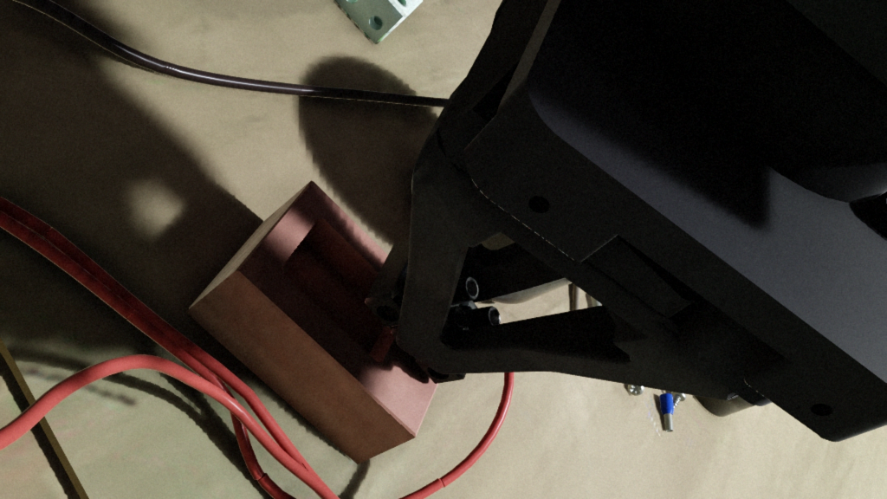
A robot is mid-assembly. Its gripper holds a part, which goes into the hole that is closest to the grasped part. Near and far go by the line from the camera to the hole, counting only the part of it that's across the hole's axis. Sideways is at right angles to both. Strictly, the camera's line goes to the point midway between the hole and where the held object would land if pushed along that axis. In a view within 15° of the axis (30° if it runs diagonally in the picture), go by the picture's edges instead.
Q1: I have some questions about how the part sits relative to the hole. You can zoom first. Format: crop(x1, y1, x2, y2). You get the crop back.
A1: crop(270, 130, 600, 460)
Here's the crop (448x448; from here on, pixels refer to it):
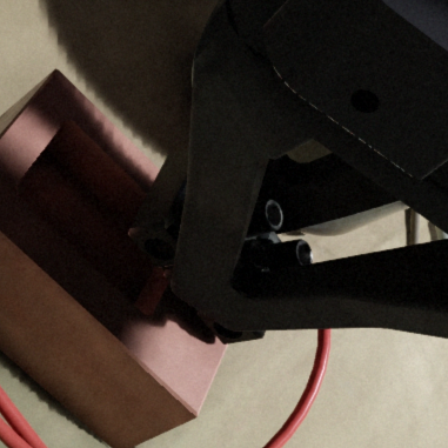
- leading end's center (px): [193, 250]
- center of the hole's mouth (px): [108, 215]
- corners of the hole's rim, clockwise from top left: [68, 116], [192, 237], [149, 319], [12, 190]
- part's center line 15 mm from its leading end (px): [259, 236]
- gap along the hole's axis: 5.8 mm
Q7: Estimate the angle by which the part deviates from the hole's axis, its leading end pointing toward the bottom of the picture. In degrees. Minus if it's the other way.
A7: -14
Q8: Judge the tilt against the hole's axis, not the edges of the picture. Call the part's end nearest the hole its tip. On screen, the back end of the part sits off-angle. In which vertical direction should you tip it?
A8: Up
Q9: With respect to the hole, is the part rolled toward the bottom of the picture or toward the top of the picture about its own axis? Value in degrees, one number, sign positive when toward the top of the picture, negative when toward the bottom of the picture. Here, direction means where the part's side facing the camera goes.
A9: -6
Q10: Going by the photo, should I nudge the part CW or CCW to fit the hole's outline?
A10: Nudge it 6° CW.
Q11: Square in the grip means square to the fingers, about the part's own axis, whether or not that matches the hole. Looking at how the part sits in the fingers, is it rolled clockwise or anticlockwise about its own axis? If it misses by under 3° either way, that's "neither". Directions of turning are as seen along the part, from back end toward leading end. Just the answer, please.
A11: neither
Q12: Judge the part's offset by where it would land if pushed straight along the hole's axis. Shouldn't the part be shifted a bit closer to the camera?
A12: Yes
